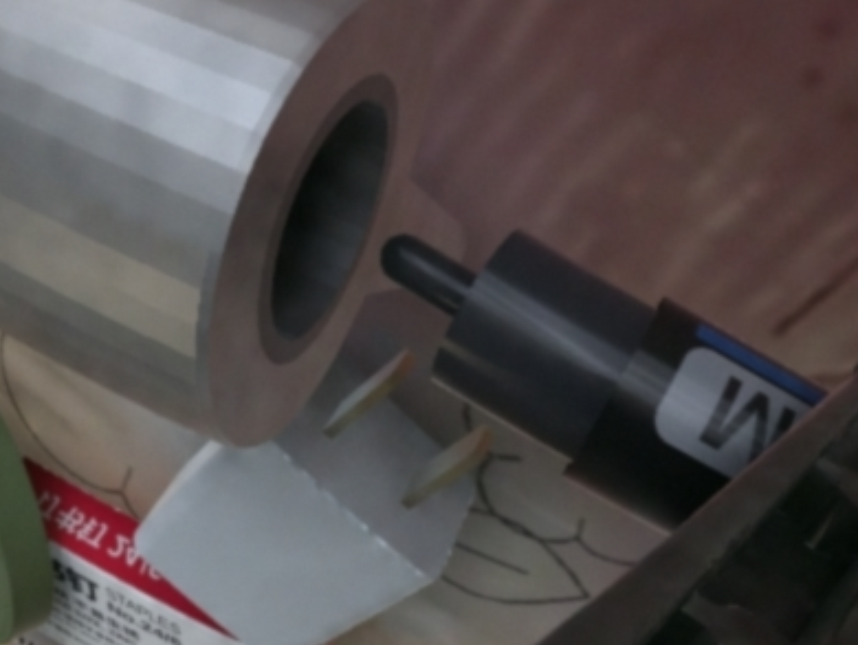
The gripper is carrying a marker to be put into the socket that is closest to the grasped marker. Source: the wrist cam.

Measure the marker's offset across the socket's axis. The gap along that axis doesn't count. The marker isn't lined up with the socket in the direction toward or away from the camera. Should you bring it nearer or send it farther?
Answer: Nearer

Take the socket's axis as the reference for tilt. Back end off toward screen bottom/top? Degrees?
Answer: Toward screen bottom, 10°

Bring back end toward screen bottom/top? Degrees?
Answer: Toward screen top, 10°

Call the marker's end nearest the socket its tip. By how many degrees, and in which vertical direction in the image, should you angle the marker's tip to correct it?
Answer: 10° down
